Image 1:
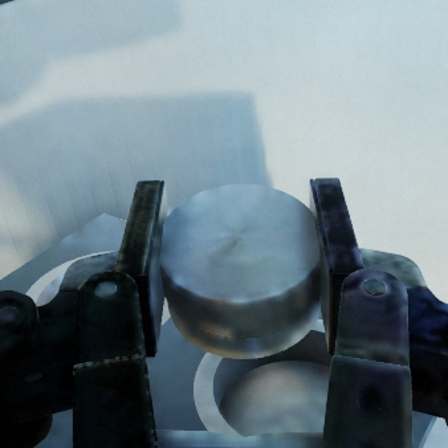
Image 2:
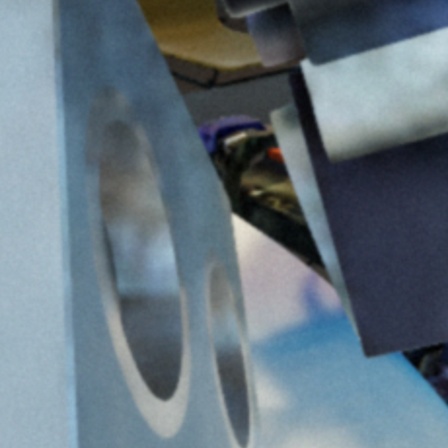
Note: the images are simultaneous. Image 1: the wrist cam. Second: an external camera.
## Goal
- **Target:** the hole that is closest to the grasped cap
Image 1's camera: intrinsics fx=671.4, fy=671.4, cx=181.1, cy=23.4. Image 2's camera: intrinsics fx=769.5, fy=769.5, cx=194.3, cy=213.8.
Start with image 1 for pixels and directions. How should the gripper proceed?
Swing the grasped cap's rear end 11 degrees to the far side, pivoting on its leading end. Move the grasped cap 11 mm right and 2 mm to the near side. Then guide it straight in.
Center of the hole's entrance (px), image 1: [294, 383]
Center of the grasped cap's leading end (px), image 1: [244, 291]
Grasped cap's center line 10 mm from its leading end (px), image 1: [241, 261]
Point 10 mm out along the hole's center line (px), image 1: [292, 348]
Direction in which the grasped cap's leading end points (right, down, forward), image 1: [0.11, 0.90, 0.41]
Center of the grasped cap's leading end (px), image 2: [317, 226]
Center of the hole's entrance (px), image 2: [146, 258]
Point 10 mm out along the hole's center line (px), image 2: [213, 245]
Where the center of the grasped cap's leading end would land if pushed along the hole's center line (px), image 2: [162, 255]
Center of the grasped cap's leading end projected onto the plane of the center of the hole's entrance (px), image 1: [251, 377]
